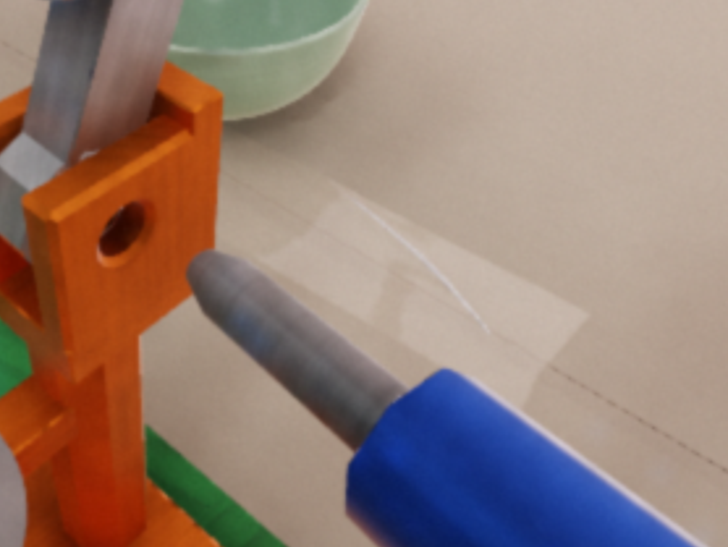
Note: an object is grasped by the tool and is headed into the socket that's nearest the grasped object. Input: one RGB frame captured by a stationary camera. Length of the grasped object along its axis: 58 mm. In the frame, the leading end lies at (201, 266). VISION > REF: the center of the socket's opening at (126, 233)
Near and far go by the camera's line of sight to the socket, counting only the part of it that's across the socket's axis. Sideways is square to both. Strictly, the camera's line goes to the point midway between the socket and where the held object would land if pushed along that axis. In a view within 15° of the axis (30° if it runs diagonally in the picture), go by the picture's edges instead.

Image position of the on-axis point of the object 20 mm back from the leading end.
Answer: (362, 403)
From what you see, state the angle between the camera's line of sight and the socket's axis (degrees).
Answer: 58
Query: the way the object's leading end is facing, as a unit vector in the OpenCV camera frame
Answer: [-0.57, -0.47, 0.67]
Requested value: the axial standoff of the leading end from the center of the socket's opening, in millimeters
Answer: 11.9
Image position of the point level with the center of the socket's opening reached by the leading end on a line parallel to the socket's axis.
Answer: (110, 200)
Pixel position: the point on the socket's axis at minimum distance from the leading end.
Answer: (212, 296)
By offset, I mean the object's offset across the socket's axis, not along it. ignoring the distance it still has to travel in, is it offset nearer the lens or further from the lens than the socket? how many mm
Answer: nearer the lens, 5.9 mm
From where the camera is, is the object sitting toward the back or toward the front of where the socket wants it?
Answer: front
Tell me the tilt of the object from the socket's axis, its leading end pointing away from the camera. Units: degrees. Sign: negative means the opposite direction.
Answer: 15
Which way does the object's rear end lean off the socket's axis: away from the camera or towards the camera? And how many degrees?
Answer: 15 degrees towards
